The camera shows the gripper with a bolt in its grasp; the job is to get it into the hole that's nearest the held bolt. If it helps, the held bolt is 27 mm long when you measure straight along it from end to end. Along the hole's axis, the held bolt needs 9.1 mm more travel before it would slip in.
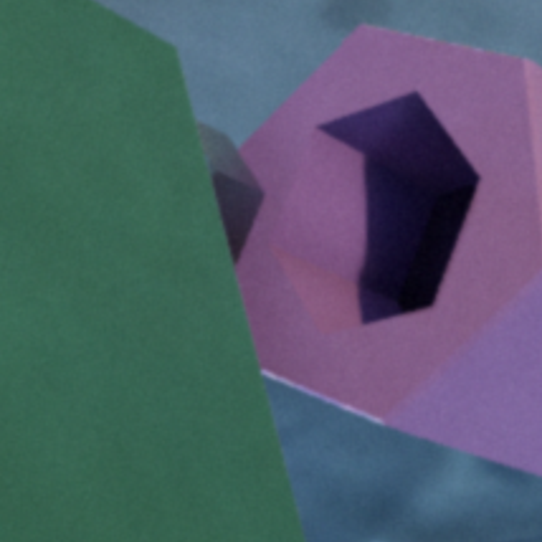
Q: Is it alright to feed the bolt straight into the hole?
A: Not yet. Shift the bolt 5.2 mm toward the top of the picture and 5.5 mm to the near side. Then guide it straight in.
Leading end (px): (194, 215)
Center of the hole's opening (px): (370, 212)
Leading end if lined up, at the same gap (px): (289, 170)
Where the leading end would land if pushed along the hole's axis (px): (279, 254)
